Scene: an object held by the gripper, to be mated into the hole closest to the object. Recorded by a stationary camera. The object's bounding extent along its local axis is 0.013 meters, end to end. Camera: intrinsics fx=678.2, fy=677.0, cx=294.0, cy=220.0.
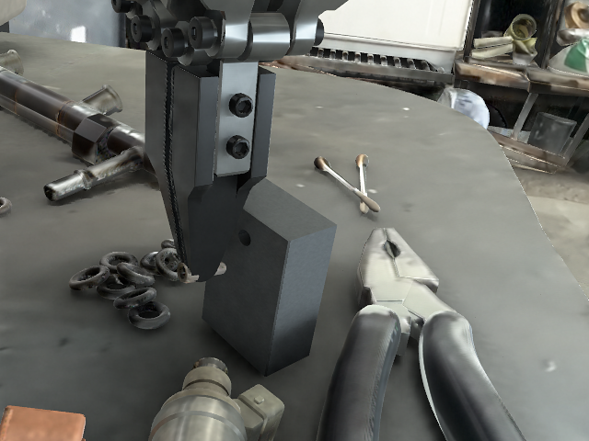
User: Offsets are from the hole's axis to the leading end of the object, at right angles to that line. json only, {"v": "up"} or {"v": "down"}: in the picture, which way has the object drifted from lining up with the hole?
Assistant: {"v": "down"}

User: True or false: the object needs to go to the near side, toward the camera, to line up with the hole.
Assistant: False

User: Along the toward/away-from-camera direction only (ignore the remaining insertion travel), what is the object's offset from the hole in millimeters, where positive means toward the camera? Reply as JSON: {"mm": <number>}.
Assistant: {"mm": 7}

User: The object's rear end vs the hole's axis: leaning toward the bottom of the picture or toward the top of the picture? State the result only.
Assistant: Up

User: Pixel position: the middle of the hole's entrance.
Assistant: (244, 237)

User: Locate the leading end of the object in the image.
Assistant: (223, 267)

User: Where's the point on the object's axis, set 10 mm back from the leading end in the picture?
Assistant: (193, 270)

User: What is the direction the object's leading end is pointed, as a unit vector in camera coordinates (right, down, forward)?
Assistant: [0.77, -0.05, 0.63]

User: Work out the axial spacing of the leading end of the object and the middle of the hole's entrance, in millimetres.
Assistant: 15

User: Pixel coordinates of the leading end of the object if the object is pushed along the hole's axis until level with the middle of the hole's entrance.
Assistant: (263, 253)

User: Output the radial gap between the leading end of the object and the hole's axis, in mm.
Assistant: 9
